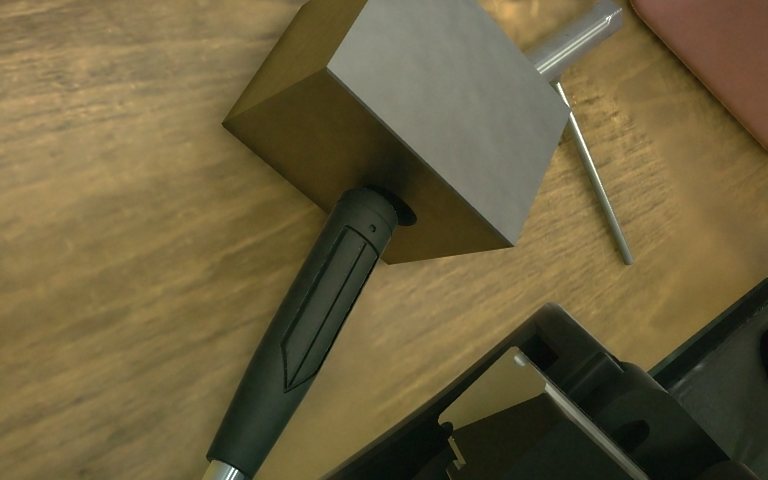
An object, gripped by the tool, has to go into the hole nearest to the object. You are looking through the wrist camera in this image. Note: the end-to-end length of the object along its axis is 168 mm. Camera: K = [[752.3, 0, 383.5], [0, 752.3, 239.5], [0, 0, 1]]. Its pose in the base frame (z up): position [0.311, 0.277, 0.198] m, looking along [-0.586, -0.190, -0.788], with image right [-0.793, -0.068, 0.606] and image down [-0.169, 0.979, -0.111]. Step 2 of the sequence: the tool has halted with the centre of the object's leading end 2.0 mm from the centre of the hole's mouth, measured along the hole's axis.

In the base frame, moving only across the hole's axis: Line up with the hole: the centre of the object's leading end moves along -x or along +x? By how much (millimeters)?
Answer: 3 mm -x
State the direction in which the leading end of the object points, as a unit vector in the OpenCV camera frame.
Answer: [0.40, -0.76, 0.52]
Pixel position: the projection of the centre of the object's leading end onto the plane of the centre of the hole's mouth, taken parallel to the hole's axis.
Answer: (375,199)
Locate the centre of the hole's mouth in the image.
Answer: (388,205)
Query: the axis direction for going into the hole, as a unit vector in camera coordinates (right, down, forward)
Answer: [0.41, -0.80, 0.43]
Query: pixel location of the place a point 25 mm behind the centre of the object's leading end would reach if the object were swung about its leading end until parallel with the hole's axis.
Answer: (334,276)
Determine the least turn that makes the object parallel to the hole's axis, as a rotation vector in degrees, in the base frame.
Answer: [-4, 2, 3]
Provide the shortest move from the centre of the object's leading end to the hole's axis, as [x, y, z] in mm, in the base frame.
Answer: [-3.3, 1.6, 1.7]
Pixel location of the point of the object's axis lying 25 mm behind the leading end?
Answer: (335,272)
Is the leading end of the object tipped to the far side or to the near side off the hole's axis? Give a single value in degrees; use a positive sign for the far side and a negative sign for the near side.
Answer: 6
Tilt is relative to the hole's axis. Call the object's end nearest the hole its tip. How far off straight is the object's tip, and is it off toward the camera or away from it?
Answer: 6°, away from the camera
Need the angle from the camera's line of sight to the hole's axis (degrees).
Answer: 62
